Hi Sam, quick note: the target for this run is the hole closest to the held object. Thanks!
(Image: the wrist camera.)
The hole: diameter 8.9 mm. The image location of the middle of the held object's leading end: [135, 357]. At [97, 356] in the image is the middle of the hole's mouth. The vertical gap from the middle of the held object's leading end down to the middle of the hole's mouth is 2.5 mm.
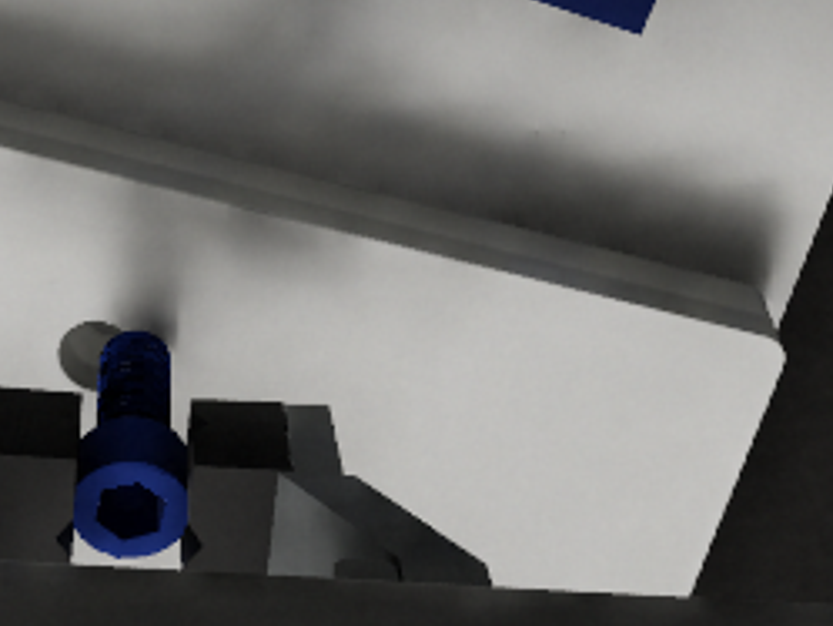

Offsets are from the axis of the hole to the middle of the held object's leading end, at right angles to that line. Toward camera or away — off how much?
2.9 mm toward the camera.
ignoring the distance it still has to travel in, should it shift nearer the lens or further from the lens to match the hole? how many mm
further from the lens, 2.9 mm
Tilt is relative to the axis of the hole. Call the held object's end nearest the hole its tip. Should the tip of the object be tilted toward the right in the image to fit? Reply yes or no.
yes
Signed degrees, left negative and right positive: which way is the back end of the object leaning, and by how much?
+8°
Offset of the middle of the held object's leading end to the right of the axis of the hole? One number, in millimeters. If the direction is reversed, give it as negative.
4.2
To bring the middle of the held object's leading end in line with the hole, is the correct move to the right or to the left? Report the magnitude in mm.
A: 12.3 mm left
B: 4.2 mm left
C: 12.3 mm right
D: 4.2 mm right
B
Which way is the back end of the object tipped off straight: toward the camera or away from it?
The back end is tipped away from the camera.
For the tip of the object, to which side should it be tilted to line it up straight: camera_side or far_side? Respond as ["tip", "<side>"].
["tip", "far_side"]
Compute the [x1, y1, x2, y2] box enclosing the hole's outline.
[58, 321, 135, 391]
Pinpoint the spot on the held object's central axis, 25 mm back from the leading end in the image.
[131, 491]
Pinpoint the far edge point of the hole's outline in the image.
[86, 389]
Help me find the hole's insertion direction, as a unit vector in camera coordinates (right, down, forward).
[0.09, -0.41, 0.91]
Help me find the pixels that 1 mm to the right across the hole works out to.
8.6
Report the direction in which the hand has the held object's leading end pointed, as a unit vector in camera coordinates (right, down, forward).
[-0.03, -0.50, 0.87]
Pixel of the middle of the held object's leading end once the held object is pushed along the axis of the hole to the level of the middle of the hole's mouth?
[138, 347]
